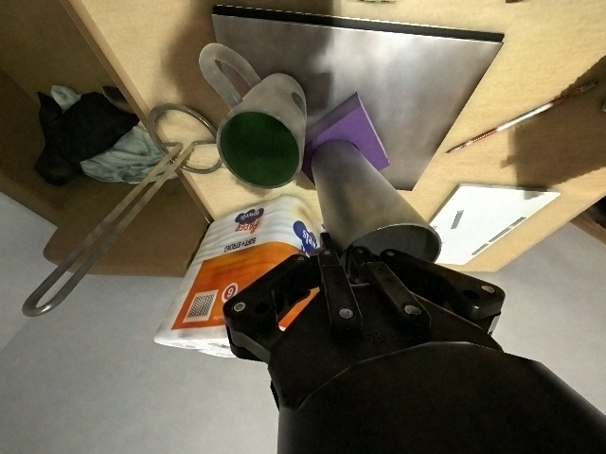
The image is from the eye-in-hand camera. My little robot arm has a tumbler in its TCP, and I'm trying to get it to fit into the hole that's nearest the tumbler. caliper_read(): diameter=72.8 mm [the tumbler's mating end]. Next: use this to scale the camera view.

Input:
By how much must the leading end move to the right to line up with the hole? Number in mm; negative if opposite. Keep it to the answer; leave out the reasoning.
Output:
2
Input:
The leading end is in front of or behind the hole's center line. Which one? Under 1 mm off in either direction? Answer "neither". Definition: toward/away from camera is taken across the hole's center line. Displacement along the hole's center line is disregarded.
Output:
in front
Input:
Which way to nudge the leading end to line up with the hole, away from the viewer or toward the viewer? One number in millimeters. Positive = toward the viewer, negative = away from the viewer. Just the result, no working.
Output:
-5
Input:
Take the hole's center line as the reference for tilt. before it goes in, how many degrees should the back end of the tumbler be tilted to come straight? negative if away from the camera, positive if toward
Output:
-8.5°
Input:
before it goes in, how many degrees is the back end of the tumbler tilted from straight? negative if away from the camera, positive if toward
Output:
+8.5°
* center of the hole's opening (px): (336, 162)
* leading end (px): (334, 163)
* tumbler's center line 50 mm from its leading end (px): (342, 178)
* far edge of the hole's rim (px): (337, 182)
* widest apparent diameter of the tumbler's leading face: 50 px
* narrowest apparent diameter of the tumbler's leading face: 43 px
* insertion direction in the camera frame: [0.07, -0.77, 0.64]
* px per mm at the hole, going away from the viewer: 0.6
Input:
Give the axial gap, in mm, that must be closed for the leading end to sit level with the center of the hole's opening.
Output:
Can't tell exactly at this size: roughly 6 to 39 mm. A closer look would help.
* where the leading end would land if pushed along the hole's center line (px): (334, 160)
